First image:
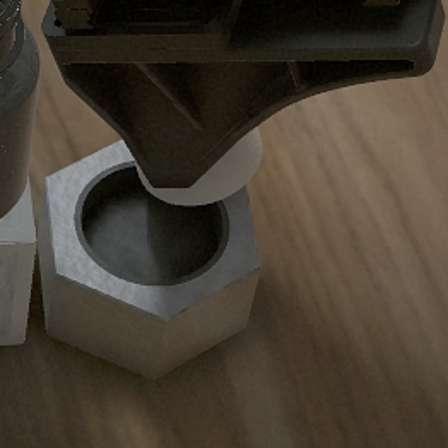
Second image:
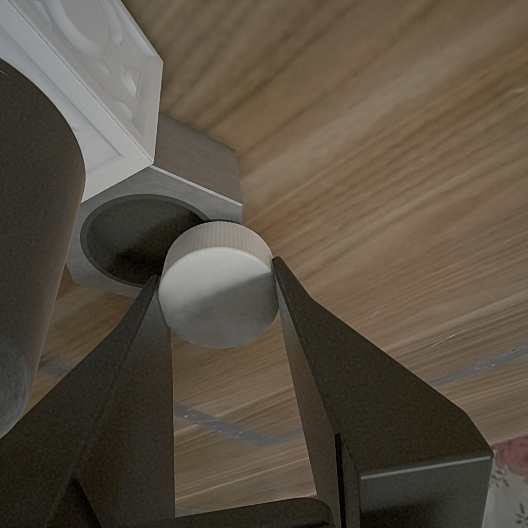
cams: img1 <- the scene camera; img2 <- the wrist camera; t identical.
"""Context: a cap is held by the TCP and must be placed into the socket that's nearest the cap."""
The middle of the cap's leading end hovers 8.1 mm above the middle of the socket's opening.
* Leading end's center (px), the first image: (200, 157)
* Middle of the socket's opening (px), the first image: (152, 221)
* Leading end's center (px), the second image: (220, 271)
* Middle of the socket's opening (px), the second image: (152, 247)
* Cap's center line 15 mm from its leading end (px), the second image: (220, 296)
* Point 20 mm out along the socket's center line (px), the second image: (149, 294)
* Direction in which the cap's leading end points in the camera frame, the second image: [-0.08, -0.49, 0.87]
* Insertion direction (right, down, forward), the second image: [-0.12, -0.75, 0.65]
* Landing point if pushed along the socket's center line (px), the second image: (219, 254)
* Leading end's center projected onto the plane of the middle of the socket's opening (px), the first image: (196, 174)

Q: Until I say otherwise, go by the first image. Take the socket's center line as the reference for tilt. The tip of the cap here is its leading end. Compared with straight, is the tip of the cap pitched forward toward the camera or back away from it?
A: The tip is pitched forward toward the camera.

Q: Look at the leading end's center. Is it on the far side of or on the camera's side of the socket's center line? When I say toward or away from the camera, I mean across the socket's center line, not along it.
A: Far side

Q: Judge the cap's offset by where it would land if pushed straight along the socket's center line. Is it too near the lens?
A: No

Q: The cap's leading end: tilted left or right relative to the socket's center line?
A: Right

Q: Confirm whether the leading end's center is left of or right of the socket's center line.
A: Right

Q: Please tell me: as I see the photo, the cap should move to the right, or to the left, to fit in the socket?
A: To the left

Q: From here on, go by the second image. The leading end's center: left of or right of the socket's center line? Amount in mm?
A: Right, 23 mm

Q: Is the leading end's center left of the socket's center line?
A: No
